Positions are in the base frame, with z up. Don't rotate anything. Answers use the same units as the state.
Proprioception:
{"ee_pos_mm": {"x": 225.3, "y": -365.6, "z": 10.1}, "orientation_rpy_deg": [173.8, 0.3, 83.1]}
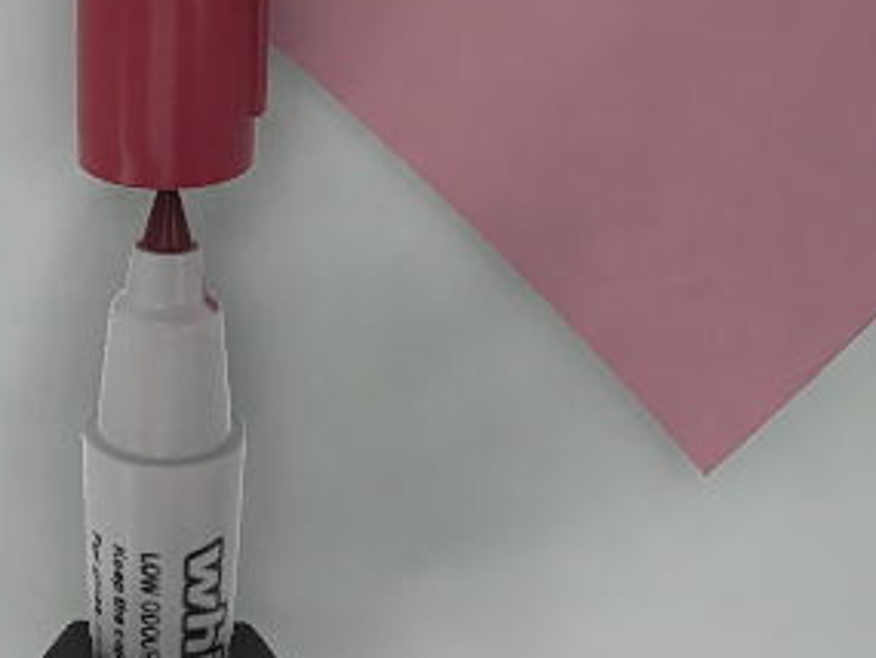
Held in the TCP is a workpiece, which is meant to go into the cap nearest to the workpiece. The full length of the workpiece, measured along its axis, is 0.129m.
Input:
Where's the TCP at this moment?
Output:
{"x": 225.3, "y": -365.6, "z": 10.1}
